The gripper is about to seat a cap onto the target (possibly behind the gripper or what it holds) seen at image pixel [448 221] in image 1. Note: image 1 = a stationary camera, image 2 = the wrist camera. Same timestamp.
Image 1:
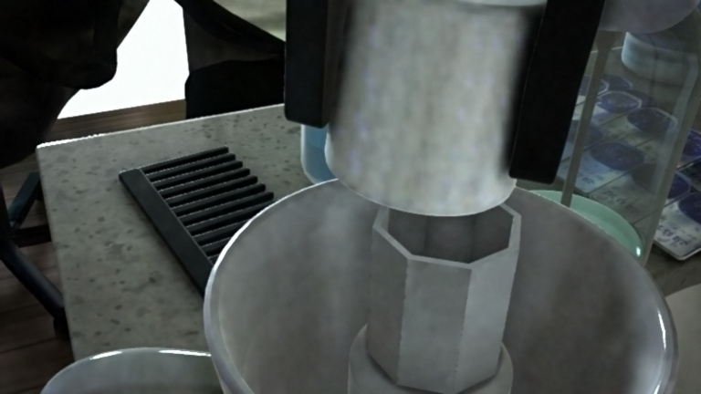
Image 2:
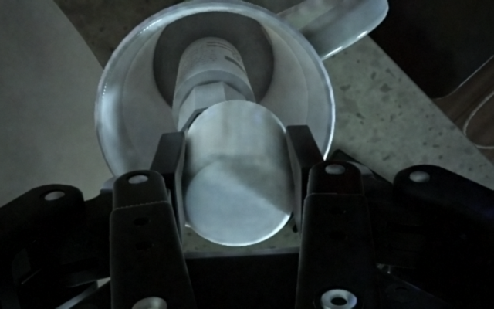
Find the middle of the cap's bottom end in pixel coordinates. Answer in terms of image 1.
[417, 172]
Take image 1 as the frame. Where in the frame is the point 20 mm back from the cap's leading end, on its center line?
[438, 66]
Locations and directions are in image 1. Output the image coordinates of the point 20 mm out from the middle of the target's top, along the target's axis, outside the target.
[459, 127]
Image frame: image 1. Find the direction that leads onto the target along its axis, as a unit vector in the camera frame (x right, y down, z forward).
[-0.03, 0.84, 0.55]
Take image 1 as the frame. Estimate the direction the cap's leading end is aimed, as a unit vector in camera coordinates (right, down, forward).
[-0.13, 0.87, 0.47]
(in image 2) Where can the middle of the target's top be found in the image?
[218, 142]
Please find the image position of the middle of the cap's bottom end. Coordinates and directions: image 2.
[236, 145]
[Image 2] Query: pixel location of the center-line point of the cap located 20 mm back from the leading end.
[237, 175]
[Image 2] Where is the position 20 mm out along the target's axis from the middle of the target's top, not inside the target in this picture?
[220, 163]
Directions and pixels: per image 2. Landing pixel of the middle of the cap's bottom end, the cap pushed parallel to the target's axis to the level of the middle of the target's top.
[234, 134]
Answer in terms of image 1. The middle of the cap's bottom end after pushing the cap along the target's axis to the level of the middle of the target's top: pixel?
[413, 220]
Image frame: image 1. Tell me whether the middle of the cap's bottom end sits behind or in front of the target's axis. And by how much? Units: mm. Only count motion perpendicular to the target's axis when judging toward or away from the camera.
1.1 mm in front
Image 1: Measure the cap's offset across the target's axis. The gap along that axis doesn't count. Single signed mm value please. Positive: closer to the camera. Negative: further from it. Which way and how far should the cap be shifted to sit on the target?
-1.1
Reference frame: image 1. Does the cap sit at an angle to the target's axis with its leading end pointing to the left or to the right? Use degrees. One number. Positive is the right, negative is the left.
-5
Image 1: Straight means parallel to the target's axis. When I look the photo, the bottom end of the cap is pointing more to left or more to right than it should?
left
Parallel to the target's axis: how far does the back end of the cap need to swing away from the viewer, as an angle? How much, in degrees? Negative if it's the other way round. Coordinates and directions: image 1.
-6
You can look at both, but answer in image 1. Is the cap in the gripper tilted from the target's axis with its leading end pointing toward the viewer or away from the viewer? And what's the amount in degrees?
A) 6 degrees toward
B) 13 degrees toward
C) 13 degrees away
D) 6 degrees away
A
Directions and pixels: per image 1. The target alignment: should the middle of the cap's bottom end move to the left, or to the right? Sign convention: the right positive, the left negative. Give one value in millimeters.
6.4
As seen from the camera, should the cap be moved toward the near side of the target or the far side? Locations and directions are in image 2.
far
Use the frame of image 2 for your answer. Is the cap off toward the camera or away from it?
toward
